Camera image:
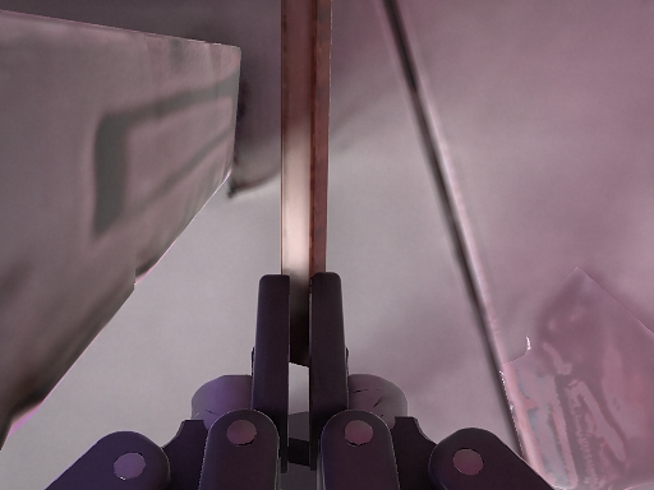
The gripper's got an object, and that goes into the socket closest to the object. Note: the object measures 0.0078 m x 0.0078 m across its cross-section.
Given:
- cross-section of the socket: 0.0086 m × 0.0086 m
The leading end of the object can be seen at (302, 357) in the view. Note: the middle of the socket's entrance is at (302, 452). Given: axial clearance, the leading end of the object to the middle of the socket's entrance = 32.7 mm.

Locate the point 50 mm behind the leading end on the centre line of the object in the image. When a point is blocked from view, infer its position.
(304, 146)
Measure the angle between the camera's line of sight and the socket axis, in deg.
45°
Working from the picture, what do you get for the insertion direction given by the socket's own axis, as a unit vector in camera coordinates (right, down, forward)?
[-0.22, 0.84, 0.50]
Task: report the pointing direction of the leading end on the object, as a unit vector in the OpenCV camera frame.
[-0.02, 0.93, 0.36]
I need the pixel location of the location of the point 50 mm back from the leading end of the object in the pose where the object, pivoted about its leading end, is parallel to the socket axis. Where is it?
(353, 165)
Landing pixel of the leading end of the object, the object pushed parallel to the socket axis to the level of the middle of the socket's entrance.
(276, 456)
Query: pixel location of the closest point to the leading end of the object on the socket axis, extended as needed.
(330, 355)
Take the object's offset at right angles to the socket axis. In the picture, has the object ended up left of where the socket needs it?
Yes
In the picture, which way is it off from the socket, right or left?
left
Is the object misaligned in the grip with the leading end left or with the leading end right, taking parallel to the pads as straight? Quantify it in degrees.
0°
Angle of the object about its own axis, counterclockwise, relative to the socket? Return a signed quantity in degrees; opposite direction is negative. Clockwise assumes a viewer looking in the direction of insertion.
-22
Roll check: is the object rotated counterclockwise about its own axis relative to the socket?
no
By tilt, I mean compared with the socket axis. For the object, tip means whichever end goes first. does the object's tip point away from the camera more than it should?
no
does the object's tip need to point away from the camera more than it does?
yes
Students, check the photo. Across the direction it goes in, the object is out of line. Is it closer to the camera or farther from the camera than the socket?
Closer
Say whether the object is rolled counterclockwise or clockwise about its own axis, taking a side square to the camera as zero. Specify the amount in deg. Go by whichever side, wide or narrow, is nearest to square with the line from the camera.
clockwise, 26°
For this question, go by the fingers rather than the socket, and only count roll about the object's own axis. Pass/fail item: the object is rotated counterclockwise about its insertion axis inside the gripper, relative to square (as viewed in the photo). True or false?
False
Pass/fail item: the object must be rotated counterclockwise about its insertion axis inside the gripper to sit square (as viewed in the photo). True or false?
True
